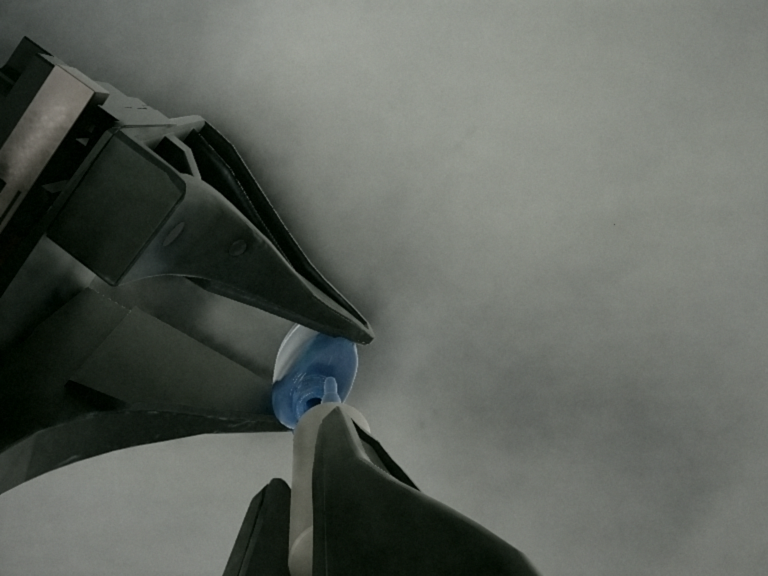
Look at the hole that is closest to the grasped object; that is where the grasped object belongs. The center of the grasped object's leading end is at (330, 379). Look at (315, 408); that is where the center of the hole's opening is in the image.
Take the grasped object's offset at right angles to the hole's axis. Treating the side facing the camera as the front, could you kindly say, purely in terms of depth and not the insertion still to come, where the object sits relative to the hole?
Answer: In front of it
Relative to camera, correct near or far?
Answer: Far
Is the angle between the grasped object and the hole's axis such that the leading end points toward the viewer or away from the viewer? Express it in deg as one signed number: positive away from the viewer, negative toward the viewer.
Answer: 0
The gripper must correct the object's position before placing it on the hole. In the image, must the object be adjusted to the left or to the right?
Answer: To the left
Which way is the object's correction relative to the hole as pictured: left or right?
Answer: Left
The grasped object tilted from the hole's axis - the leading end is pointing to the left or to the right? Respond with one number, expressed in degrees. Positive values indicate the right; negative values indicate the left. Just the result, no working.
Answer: 1
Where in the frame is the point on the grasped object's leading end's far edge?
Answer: (330, 384)
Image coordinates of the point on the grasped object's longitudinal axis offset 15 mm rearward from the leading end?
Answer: (331, 402)
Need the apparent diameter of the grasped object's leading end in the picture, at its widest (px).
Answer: 10 px
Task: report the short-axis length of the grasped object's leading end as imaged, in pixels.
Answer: 10 px
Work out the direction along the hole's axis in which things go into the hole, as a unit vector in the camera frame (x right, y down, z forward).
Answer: [-0.10, -0.24, 0.97]
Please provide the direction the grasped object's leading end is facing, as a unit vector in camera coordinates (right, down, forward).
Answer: [-0.09, -0.23, 0.97]
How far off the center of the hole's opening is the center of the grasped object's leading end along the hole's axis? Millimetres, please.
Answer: 2 mm
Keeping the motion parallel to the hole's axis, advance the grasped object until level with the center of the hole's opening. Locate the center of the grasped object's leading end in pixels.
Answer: (330, 376)
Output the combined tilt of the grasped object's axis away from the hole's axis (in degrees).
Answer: 1 deg
